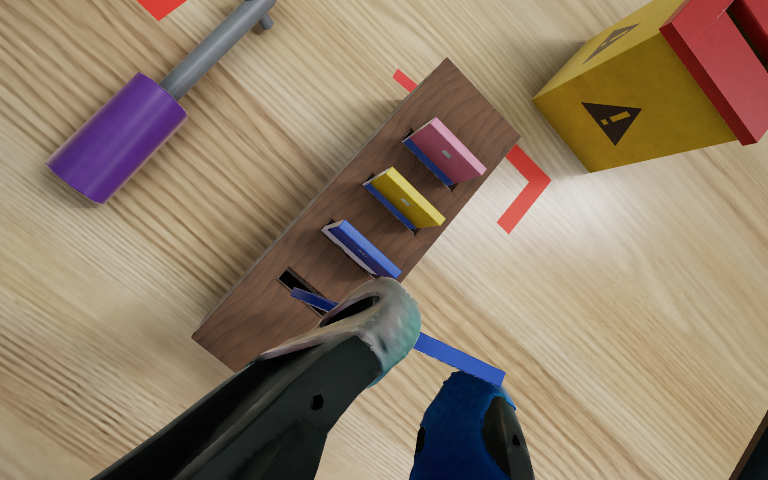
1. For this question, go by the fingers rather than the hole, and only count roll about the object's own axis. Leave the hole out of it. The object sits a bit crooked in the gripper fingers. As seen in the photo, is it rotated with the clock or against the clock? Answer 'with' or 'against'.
against
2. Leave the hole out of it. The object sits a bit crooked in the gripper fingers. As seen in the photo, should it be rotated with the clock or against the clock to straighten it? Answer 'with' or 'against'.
with
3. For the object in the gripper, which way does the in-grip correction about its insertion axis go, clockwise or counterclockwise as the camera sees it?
clockwise
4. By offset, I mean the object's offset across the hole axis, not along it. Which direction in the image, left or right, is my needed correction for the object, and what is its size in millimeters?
Left, 2.6 mm
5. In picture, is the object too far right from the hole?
Yes
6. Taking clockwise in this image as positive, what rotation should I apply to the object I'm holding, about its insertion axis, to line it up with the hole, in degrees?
+16°
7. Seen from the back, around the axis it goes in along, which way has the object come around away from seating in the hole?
Counterclockwise
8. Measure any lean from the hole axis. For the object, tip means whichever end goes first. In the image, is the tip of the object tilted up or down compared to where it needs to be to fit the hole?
up
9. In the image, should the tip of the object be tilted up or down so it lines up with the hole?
down
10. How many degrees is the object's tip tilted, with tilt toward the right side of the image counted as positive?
-12°
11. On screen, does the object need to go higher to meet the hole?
Yes
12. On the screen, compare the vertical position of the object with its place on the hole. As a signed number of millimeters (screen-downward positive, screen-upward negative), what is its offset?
+1.4 mm
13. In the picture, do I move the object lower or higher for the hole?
Move it higher in the picture.
